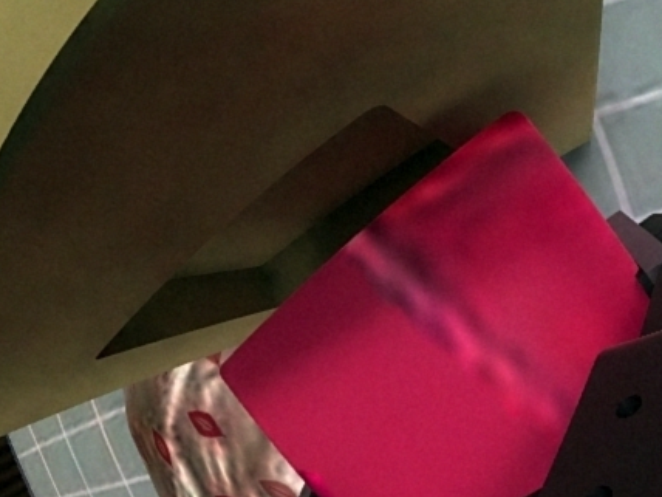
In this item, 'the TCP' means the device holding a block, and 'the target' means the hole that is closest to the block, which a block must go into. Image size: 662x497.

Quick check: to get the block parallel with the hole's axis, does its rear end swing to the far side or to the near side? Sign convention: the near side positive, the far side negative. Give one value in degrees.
2
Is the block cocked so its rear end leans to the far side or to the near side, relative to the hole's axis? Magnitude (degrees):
2° to the far side
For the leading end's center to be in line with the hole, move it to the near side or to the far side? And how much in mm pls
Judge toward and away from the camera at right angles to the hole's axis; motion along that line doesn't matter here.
6.4 mm to the near side
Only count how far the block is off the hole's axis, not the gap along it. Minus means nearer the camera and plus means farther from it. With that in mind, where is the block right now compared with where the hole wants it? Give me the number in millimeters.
+6.4 mm
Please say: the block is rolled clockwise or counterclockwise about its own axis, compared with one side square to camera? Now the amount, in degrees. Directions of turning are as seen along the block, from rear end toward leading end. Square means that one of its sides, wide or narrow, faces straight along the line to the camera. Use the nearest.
16° counterclockwise
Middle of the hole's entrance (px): (308, 245)
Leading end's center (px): (401, 235)
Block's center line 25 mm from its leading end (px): (469, 323)
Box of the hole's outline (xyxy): [92, 101, 486, 361]
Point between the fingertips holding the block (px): (493, 351)
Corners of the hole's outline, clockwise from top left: (92, 361), (379, 101), (486, 170), (282, 306)
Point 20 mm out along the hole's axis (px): (354, 327)
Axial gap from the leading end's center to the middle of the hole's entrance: 6.9 mm
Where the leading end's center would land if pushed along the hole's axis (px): (386, 209)
